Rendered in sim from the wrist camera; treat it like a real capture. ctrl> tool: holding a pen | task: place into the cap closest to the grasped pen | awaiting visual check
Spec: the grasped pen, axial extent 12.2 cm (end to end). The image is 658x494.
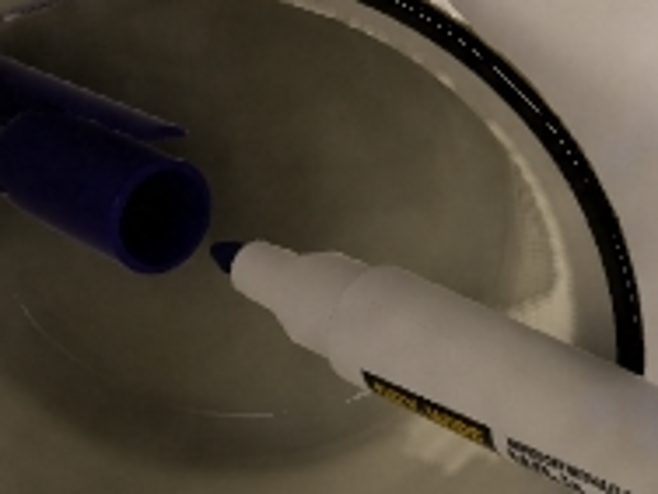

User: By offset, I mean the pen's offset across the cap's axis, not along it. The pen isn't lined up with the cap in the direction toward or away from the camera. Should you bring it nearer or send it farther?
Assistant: Nearer
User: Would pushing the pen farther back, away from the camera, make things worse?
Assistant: Yes
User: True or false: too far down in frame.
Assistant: True
